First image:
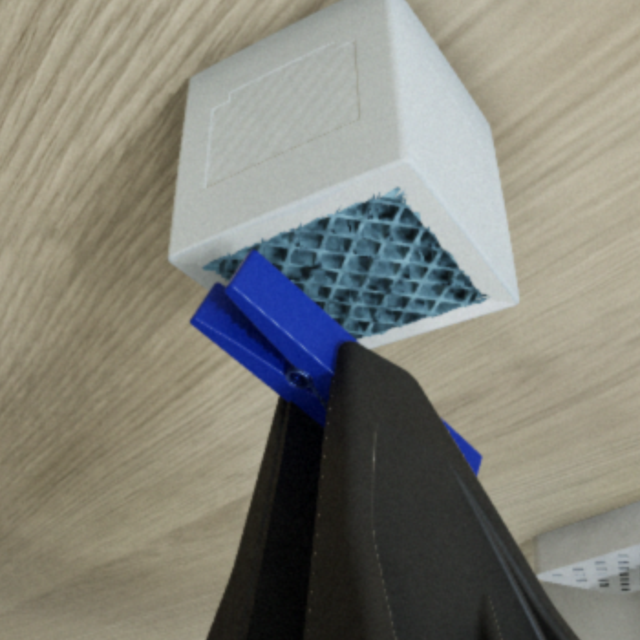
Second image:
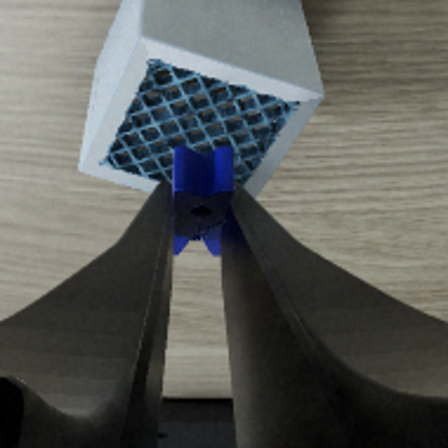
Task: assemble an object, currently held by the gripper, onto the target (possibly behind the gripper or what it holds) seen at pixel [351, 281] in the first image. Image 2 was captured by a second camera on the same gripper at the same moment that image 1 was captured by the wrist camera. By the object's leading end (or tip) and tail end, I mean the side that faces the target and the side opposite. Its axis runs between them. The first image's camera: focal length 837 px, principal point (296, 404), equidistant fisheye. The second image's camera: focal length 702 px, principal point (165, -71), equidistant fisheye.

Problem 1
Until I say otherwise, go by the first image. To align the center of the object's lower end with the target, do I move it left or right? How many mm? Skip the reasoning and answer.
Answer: 0.2 mm left
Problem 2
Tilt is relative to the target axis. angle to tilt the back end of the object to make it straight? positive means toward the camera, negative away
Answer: -16°
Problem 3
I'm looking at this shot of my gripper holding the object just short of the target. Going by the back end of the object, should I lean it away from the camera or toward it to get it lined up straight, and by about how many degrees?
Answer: Away from the camera, 16°
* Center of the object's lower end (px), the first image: (356, 370)
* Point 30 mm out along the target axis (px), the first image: (357, 473)
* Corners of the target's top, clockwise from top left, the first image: (161, 259), (409, 155), (524, 305), (311, 368)
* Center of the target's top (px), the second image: (196, 136)
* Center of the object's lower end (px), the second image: (197, 188)
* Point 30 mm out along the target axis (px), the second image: (198, 253)
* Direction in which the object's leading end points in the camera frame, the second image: [0.03, -0.77, 0.64]
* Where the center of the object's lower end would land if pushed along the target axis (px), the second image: (196, 135)
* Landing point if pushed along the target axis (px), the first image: (353, 281)
